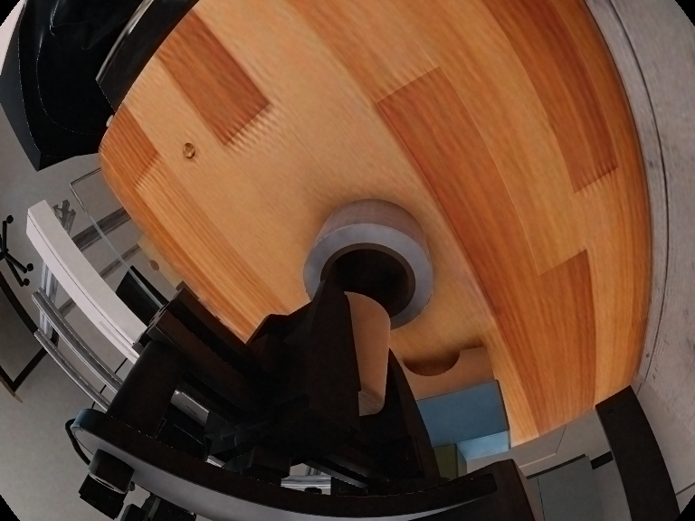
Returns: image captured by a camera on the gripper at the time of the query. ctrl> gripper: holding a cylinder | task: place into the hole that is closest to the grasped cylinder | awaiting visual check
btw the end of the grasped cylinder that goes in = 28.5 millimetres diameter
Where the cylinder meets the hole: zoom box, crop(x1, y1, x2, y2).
crop(280, 200, 460, 380)
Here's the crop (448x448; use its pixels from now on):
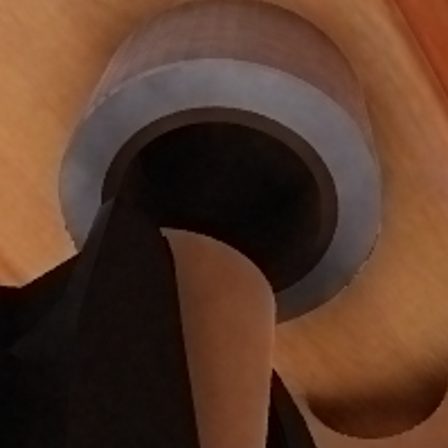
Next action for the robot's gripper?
Tilt the cylinder's rear end 6° toward the viewer, pivoting on its leading end. Move the cylinder 4.3 mm to the right and 7.5 mm toward the viewer. Then push it straight in.
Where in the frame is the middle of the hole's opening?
[218, 214]
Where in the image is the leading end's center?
[173, 300]
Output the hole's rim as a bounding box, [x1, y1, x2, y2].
[116, 122, 321, 292]
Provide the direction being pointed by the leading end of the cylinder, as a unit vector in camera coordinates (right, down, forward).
[0.16, -0.59, 0.79]
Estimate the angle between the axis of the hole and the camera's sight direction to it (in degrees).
35
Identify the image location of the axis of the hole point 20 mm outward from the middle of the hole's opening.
[205, 307]
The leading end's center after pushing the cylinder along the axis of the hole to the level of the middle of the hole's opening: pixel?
[183, 249]
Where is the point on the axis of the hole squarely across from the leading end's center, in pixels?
[211, 264]
